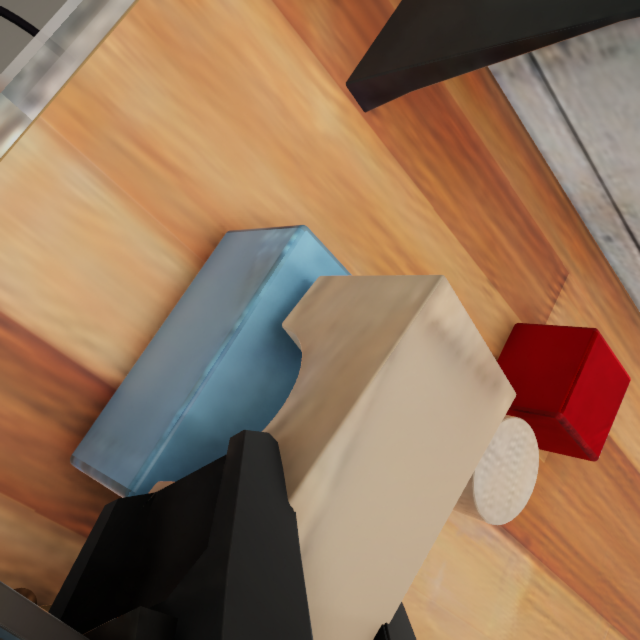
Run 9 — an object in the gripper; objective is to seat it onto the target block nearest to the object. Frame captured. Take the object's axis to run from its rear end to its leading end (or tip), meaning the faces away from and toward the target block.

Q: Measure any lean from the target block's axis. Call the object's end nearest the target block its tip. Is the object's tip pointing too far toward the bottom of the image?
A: Yes

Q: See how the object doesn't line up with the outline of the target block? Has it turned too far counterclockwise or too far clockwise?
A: clockwise

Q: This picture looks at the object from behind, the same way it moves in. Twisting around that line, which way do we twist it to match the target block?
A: Counterclockwise.

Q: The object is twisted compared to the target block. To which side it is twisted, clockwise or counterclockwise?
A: Clockwise

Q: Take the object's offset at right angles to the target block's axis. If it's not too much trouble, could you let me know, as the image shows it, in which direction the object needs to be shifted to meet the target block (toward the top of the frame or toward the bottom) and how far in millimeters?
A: Toward the top of the frame, 11 mm

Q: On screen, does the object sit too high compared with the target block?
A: No

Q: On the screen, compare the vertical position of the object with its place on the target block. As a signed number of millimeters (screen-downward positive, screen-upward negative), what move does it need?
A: -11 mm

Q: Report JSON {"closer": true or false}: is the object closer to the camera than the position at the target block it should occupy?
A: {"closer": true}
